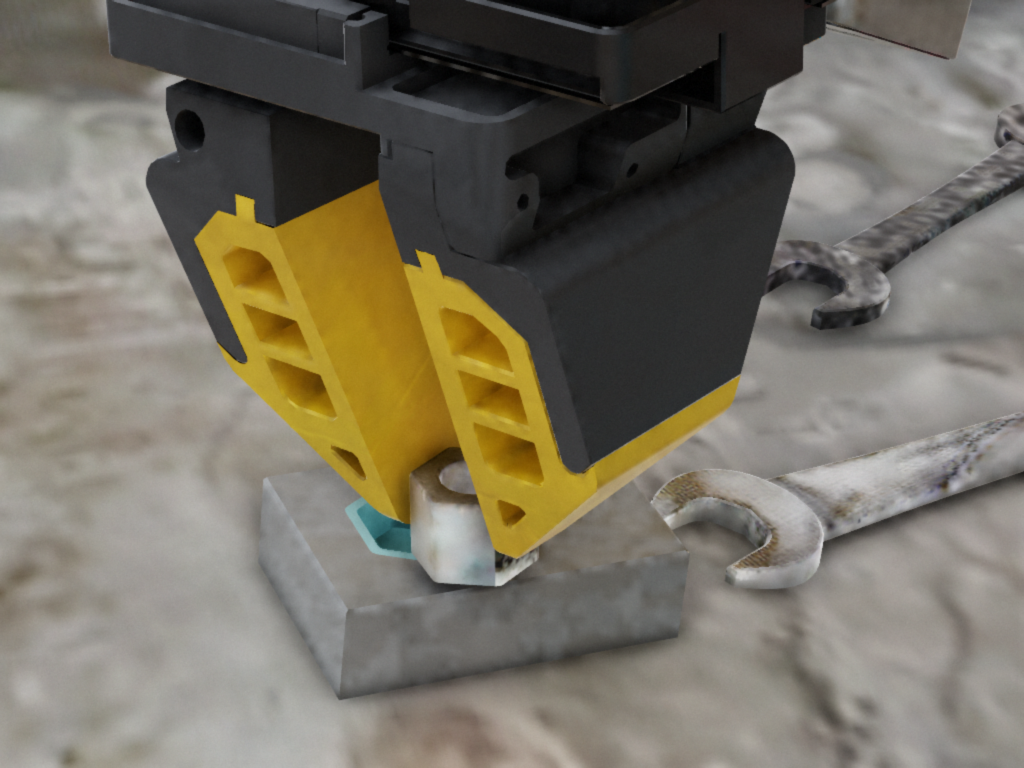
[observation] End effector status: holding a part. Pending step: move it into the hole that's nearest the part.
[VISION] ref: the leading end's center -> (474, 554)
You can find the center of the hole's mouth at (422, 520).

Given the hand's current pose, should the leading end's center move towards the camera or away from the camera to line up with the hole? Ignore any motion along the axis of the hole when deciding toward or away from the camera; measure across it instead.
Away

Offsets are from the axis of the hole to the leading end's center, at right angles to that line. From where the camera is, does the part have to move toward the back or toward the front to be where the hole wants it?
back

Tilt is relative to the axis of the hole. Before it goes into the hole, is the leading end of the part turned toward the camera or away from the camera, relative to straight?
toward

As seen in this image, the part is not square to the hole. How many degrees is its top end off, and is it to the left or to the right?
5.7 degrees, to the left

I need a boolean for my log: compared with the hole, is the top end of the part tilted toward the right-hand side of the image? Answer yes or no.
no

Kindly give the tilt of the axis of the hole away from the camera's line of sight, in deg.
55.2°

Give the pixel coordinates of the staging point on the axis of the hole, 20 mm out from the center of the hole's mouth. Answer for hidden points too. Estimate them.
(432, 413)

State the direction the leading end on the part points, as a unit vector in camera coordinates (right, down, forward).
[0.00, 0.87, 0.49]

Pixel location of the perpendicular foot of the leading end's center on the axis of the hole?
(423, 505)

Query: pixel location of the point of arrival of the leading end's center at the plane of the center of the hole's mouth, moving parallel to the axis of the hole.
(473, 569)

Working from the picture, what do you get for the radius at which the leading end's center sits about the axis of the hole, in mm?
14.6 mm

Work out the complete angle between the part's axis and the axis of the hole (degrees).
6.5°
